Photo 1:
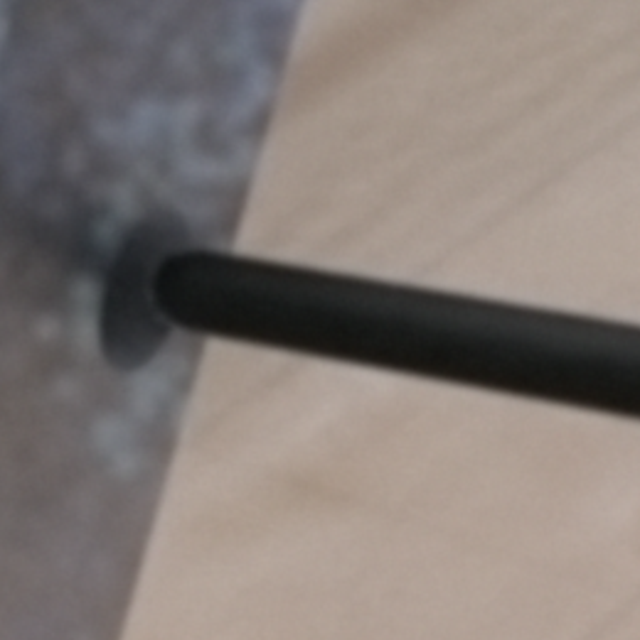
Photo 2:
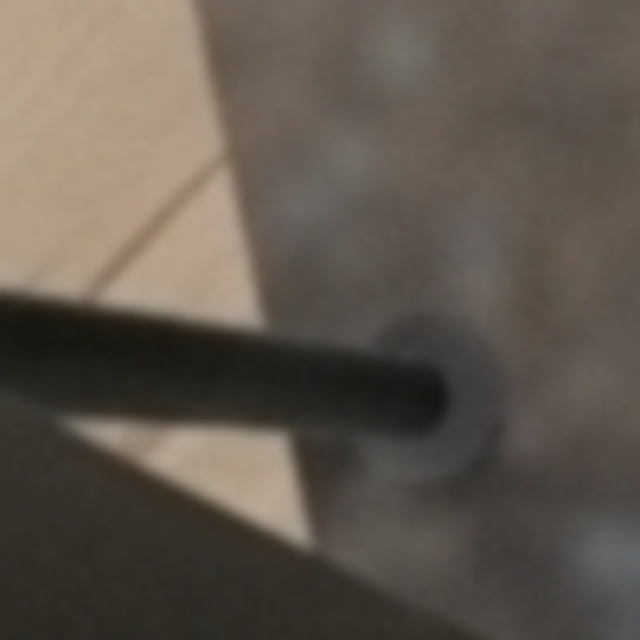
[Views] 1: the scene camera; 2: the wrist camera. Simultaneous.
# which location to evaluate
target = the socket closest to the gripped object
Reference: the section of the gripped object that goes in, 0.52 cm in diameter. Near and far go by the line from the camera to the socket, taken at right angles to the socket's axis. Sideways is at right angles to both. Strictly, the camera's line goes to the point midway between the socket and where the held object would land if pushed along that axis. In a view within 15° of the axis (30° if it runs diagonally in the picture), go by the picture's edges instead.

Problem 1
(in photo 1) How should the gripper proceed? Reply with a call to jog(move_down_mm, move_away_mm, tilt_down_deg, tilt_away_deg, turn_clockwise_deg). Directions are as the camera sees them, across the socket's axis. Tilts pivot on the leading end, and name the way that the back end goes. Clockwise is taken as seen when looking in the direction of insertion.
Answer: jog(0.5, 0.3, 7, -7, 0)
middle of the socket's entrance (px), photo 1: (146, 290)
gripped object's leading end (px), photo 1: (155, 283)
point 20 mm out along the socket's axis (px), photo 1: (448, 387)
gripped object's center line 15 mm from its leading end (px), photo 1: (400, 328)
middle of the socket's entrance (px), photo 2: (428, 394)
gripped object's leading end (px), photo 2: (430, 399)
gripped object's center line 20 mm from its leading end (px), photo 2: (239, 379)
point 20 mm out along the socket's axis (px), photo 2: (270, 314)
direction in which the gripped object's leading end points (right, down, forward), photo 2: [0.56, 0.09, 0.82]
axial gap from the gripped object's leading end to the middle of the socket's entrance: 1 mm
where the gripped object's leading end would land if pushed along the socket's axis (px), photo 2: (434, 401)
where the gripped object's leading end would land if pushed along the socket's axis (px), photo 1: (146, 280)
